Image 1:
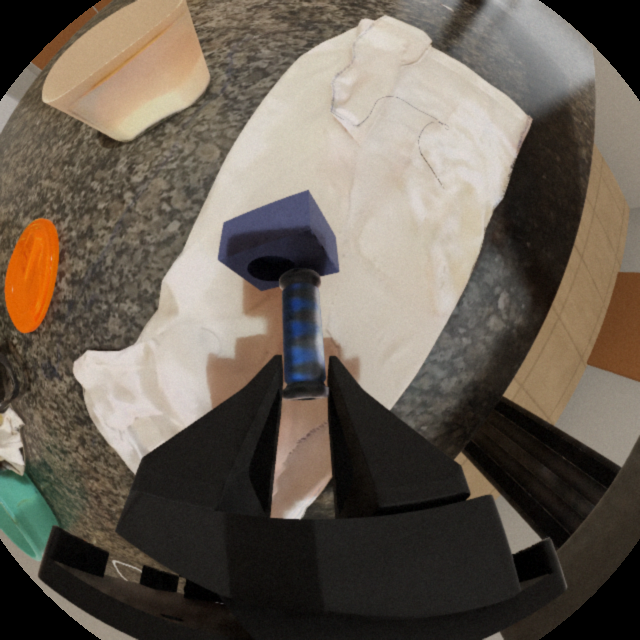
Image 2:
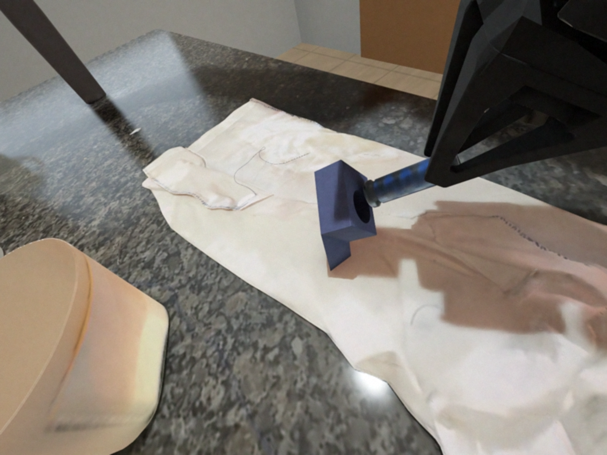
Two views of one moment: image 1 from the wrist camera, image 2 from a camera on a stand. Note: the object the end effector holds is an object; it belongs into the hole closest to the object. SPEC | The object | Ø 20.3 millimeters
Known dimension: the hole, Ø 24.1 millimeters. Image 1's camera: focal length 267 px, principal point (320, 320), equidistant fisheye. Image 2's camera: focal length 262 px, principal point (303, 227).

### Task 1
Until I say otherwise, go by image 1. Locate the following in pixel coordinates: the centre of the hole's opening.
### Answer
(272, 269)
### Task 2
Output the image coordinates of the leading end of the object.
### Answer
(299, 278)
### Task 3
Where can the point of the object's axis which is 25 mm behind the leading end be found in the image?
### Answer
(302, 325)
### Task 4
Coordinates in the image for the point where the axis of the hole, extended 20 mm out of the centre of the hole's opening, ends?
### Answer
(271, 307)
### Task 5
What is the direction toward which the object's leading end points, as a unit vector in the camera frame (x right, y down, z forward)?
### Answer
[-0.07, -0.93, 0.35]
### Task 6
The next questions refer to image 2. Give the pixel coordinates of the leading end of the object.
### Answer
(369, 194)
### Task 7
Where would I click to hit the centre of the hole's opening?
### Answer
(362, 206)
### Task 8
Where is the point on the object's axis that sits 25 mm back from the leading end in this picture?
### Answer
(403, 182)
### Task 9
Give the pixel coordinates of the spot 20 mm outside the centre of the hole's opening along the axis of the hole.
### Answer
(390, 197)
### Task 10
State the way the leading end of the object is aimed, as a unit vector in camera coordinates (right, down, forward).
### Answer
[-0.76, 0.26, 0.59]
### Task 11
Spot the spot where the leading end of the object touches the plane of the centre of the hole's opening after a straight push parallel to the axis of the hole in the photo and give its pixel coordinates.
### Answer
(366, 196)
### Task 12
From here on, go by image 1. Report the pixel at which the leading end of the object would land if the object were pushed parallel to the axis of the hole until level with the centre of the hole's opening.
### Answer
(299, 273)
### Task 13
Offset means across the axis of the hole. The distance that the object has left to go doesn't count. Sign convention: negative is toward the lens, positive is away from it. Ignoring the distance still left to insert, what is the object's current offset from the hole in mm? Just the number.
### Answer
3.6
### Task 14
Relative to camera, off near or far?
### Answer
Far
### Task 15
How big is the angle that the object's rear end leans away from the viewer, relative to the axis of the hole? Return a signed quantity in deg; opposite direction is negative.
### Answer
-1
